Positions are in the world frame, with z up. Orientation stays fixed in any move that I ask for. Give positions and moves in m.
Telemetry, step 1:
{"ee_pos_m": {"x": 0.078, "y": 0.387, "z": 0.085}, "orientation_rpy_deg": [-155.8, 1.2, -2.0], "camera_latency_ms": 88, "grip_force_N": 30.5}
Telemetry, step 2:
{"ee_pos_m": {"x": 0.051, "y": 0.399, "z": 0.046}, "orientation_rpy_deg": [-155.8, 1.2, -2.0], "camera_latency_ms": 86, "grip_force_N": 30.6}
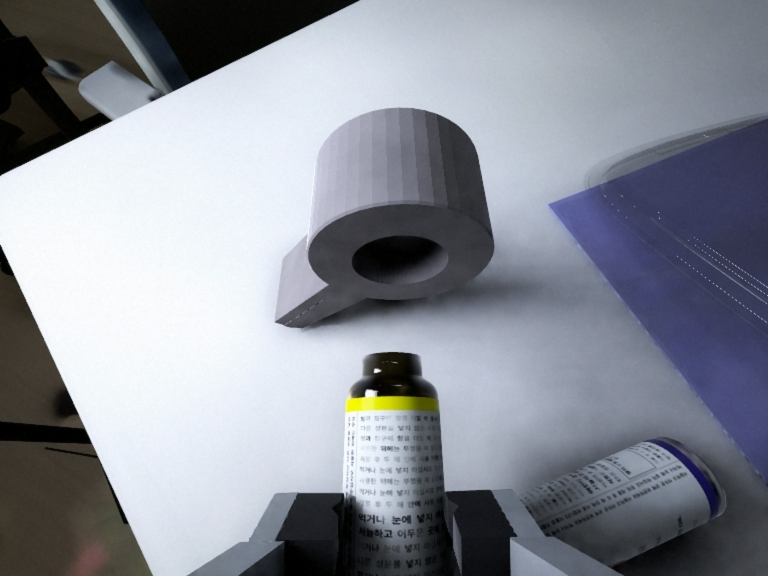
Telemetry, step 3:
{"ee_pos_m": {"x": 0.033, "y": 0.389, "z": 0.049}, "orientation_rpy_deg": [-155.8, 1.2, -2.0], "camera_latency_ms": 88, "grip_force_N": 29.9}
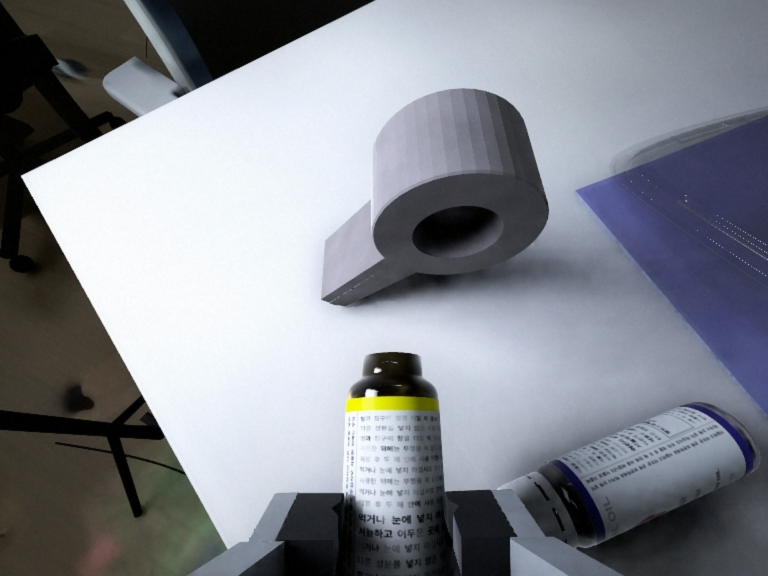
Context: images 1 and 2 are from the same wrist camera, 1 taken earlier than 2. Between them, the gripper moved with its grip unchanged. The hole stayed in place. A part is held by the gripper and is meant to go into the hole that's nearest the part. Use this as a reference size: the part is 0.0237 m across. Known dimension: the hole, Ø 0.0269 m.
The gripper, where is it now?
{"x": 0.033, "y": 0.389, "z": 0.049}
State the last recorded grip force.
29.9 N
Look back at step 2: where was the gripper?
{"x": 0.051, "y": 0.399, "z": 0.046}
